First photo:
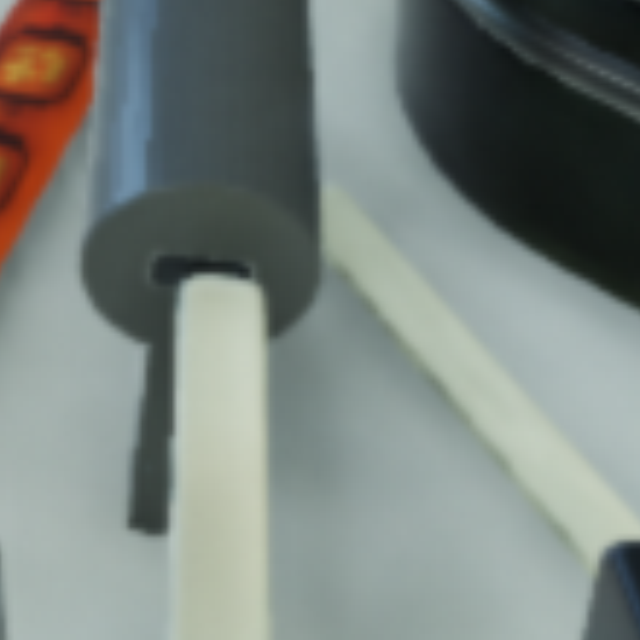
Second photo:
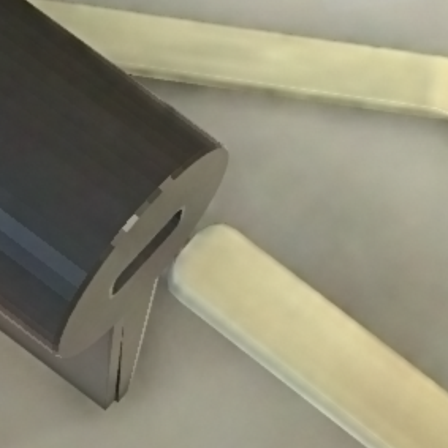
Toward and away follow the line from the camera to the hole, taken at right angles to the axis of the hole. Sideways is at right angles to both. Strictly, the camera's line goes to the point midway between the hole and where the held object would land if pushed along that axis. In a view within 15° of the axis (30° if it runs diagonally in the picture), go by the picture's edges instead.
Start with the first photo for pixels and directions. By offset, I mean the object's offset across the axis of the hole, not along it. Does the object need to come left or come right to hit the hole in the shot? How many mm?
Left, 2.3 mm
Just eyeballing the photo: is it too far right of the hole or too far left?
It's too far right.
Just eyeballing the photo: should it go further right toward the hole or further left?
It should go further left.
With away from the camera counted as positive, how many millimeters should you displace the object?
2.2 mm
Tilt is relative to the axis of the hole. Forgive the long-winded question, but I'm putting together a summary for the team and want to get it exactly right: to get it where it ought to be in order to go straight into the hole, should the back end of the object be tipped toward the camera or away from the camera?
Toward
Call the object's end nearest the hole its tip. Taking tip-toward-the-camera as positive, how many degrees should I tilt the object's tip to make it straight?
-5.7 degrees
